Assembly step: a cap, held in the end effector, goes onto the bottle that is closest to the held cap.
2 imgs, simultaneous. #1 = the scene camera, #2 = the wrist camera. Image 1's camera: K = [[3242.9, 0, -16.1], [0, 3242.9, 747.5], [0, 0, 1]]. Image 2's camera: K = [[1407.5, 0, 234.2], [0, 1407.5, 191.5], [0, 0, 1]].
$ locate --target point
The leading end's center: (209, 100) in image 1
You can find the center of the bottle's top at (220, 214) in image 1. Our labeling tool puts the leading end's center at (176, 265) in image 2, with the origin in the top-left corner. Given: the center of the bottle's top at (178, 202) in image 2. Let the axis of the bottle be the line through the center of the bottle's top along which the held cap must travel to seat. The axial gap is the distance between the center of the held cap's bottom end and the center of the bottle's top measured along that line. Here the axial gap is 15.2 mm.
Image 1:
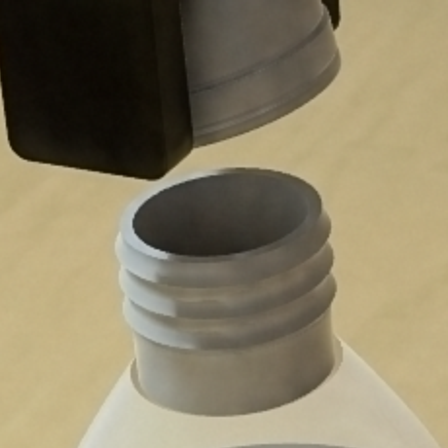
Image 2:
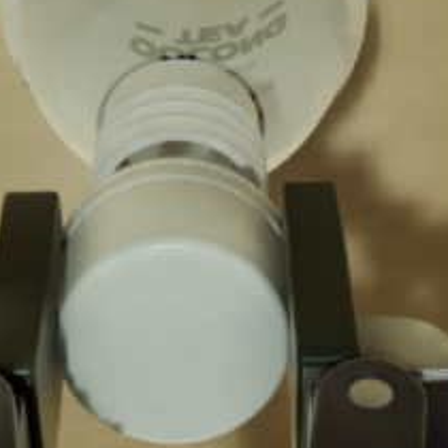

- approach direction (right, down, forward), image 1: [0.14, 0.80, 0.58]
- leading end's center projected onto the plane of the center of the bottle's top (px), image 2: (178, 203)
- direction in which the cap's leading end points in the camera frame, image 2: [-0.02, -0.39, 0.92]
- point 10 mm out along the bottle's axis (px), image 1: (212, 139)
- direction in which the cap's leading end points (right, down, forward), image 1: [0.29, 0.84, 0.46]
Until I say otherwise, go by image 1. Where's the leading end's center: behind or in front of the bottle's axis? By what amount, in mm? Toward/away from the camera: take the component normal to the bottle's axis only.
in front, 0.1 mm
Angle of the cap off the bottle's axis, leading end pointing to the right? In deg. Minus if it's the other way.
9
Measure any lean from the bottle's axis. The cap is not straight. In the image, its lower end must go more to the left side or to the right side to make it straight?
left
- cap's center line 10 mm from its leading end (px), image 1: (186, 21)
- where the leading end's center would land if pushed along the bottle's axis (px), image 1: (220, 214)
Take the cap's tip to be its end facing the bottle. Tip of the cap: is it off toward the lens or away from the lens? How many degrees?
Toward the lens, 6°
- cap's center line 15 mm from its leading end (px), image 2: (174, 315)
